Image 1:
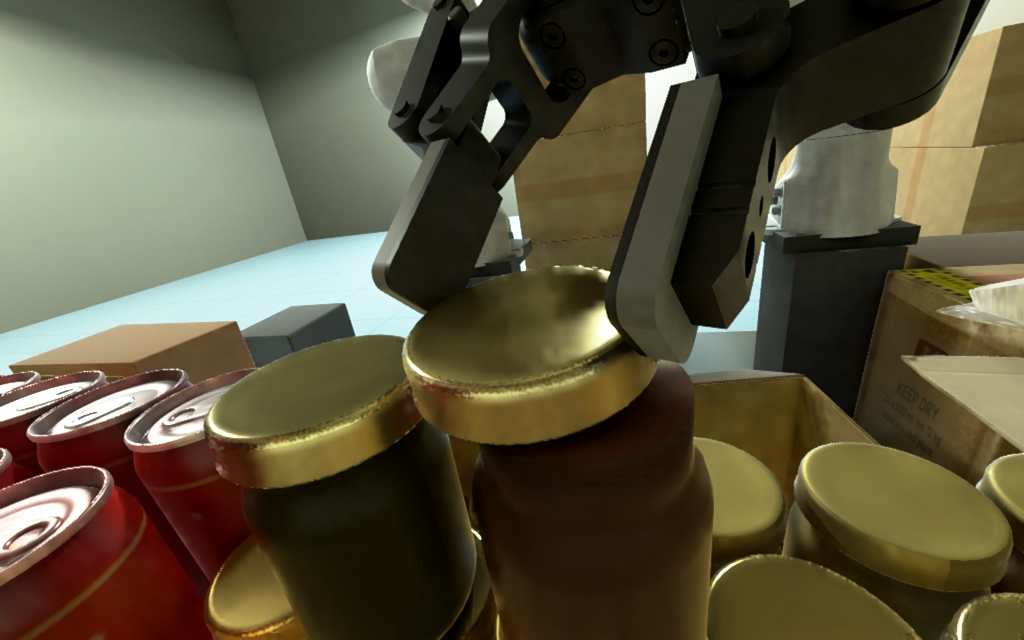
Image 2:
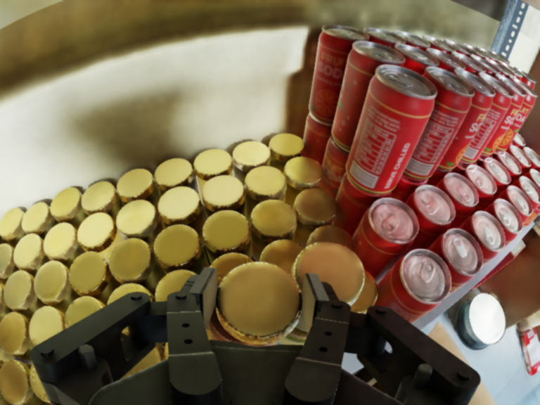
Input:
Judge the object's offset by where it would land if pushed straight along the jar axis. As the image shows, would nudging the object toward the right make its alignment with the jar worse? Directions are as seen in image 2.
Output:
Yes

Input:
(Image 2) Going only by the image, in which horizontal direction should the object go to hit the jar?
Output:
Leftward

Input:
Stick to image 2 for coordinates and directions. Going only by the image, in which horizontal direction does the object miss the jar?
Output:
Rightward

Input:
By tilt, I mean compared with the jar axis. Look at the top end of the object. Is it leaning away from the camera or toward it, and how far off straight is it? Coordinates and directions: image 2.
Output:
Away from the camera, 7 degrees

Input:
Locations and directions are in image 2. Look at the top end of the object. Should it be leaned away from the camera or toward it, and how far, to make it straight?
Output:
Toward the camera, 7 degrees

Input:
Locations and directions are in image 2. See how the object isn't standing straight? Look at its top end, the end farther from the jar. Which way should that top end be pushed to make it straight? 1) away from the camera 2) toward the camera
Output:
2
